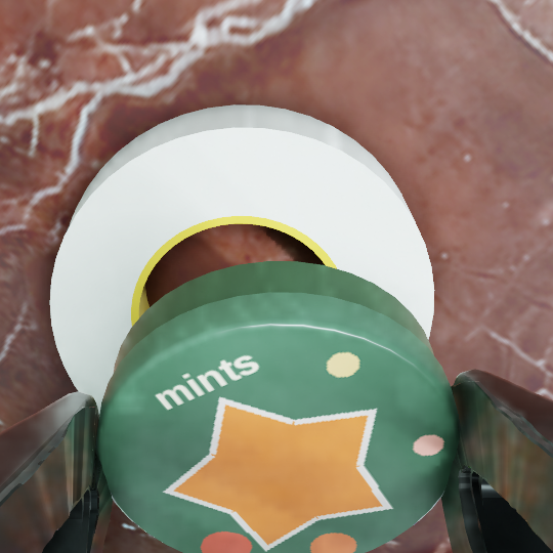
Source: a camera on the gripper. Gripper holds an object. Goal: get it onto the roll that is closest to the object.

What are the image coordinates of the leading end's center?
(271, 389)

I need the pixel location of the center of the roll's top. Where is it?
(238, 319)

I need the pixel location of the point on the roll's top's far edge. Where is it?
(246, 471)

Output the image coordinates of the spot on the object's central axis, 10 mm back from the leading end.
(273, 439)

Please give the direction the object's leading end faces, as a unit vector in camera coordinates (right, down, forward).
[0.06, -0.68, 0.73]

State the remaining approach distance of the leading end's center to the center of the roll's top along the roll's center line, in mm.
40 mm

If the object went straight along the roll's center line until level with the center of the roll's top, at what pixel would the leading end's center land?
(262, 274)

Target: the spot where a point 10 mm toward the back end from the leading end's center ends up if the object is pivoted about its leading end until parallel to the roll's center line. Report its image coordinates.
(273, 428)

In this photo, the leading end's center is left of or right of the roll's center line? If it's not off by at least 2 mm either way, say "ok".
Right

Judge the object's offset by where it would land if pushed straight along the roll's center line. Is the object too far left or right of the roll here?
right

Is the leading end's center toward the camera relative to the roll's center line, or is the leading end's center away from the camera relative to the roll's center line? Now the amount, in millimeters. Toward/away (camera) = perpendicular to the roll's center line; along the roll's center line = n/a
9 mm toward

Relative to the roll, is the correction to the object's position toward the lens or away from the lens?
Away from the lens

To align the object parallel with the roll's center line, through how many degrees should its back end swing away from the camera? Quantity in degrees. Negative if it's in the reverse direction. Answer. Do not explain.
-11

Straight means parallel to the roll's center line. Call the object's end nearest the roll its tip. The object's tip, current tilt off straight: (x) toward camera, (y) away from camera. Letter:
x
